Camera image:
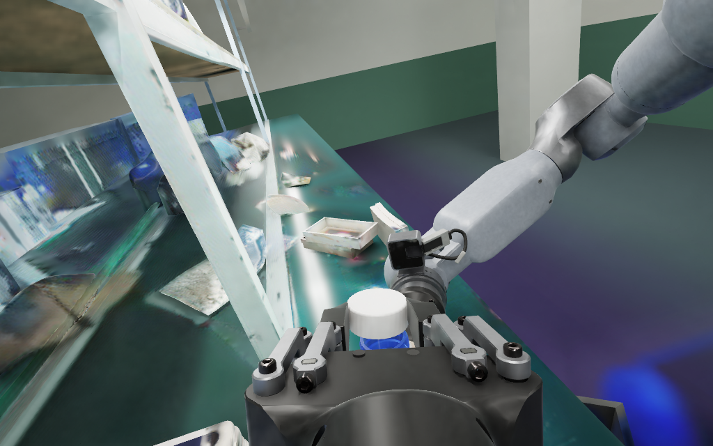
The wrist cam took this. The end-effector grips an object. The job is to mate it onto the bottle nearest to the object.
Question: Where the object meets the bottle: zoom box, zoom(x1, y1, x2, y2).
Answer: zoom(330, 300, 430, 400)
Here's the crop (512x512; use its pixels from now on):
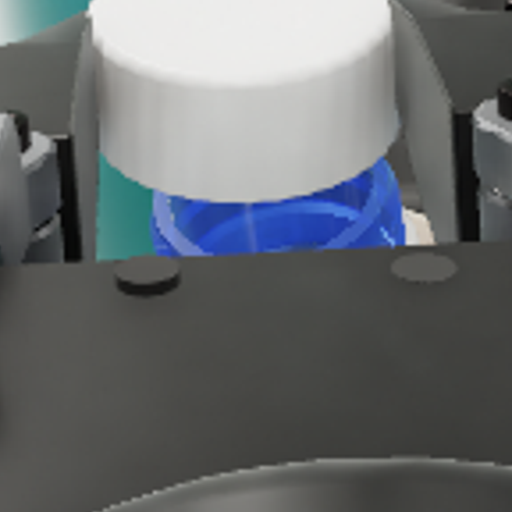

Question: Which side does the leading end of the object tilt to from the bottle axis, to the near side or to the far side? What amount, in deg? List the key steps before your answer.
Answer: Leading end at [245, 119]
10 mm back along its center line: [241, 43]
If it were straight, that would be at [231, 52]
The difference has a component of 8.2 px to the far side
At about 5.23 px/mm, that's 8.2 / 5.23 = 1.6 mm
Its top leans asin(1.6 / 10) = 9° that way, so its leading end points to the near side
So: Near side, 9°

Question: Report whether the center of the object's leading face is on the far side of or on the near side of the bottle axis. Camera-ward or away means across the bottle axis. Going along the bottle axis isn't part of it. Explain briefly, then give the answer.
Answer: Leading end at [245, 119], bottle at [269, 185]
Gap along the axis ≈ 15.8 mm
Pushed straight on, it lands at [267, 220]
Its miss has a component of 33.3 px to the near side
Scale that way ≈ 5.58 px/mm
Offset = 33.3 / 5.58 = 6.0 mm
So: Near side

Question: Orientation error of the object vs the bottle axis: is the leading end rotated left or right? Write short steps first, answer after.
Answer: Leading end at [245, 119]
10 mm back along its center line: [241, 43]
If it were straight, that would be at [231, 52]
The difference has a component of 11.6 px right
At about 8.47 px/mm, that's 11.6 / 8.47 = 1.4 mm
Its top leans asin(1.4 / 10) = 8° that way, so its leading end points left
So: Left

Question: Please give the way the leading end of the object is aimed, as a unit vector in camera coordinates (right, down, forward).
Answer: [0.07, 0.97, 0.24]
